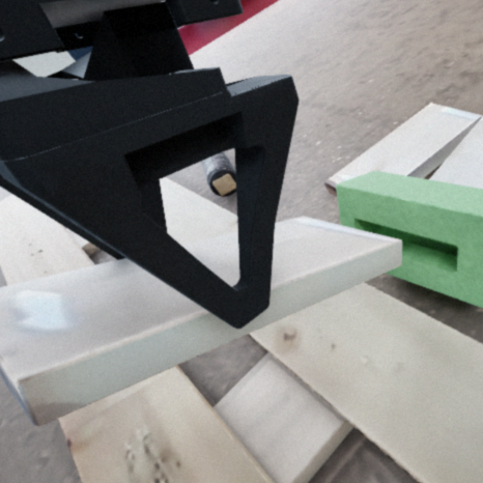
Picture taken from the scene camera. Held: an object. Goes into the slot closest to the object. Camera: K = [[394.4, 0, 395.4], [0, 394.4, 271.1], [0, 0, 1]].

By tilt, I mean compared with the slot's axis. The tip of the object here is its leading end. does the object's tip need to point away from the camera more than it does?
no
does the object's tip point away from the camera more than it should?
yes
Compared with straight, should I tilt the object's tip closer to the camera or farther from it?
Closer to the camera.
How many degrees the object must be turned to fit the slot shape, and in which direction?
2° clockwise
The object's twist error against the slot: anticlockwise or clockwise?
The twist error is anticlockwise.
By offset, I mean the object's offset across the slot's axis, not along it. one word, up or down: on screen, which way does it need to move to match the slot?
down
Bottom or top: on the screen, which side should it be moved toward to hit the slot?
bottom
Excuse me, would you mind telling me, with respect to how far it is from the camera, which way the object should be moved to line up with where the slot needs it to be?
Nearer the camera
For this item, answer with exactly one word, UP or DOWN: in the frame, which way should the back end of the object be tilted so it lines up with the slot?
DOWN
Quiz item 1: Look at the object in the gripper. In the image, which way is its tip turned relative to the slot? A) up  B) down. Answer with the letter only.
B
